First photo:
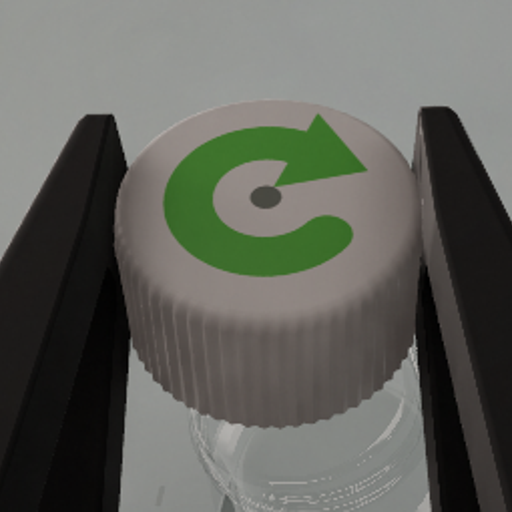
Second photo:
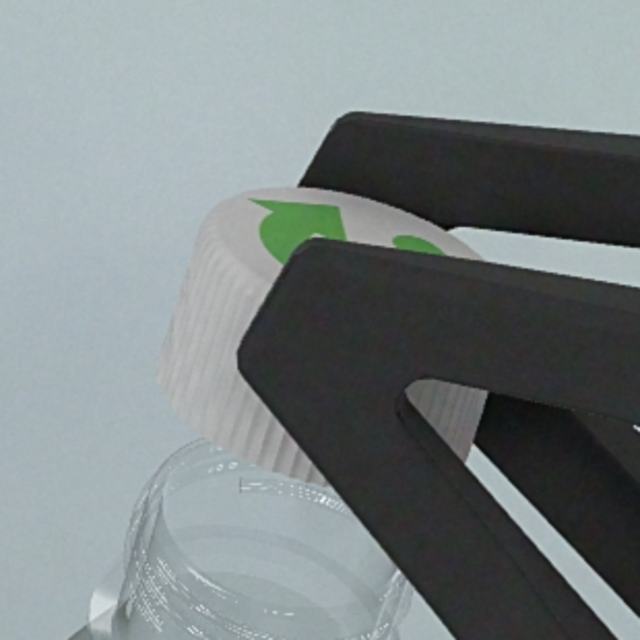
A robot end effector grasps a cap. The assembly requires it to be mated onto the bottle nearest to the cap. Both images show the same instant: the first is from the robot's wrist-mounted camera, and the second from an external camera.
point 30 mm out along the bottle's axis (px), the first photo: (223, 211)
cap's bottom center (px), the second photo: (313, 408)
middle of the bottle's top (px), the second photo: (284, 519)
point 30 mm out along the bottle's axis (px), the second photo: (353, 290)
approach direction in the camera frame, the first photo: [0.31, 0.68, 0.67]
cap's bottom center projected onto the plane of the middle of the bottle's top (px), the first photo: (303, 378)
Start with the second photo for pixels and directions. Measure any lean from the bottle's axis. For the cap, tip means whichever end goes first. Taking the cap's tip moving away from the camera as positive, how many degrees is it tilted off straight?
-14°
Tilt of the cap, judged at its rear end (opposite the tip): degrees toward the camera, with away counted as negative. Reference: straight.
-14°
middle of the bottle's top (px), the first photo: (298, 382)
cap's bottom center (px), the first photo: (271, 304)
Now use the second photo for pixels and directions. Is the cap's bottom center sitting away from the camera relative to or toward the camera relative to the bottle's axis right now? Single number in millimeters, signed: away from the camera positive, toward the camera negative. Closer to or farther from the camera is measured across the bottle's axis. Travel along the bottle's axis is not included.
1
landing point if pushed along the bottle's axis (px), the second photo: (281, 515)
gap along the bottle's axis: 14 mm
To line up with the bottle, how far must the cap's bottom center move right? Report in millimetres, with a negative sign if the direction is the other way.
0
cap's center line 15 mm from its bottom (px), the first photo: (266, 210)
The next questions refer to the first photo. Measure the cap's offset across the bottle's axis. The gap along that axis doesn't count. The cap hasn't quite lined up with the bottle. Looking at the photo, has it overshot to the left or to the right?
It has overshot to the right.
